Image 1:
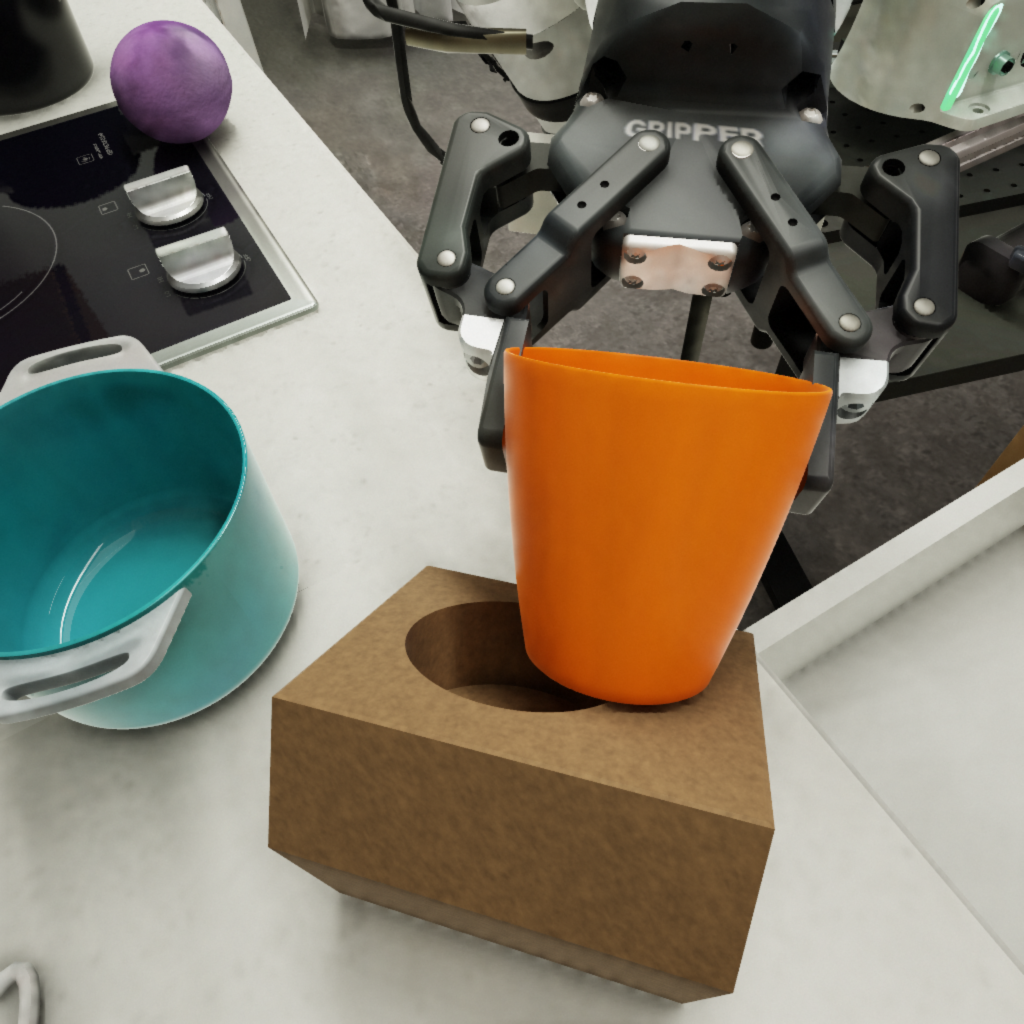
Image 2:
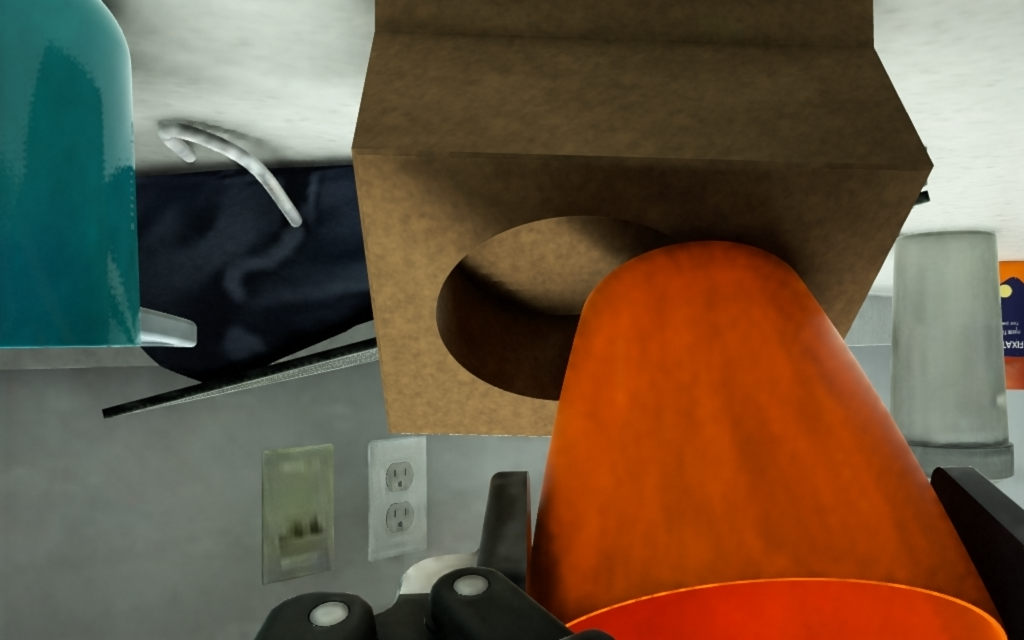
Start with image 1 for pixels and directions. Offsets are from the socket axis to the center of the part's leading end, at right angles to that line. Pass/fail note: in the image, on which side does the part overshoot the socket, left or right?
Right
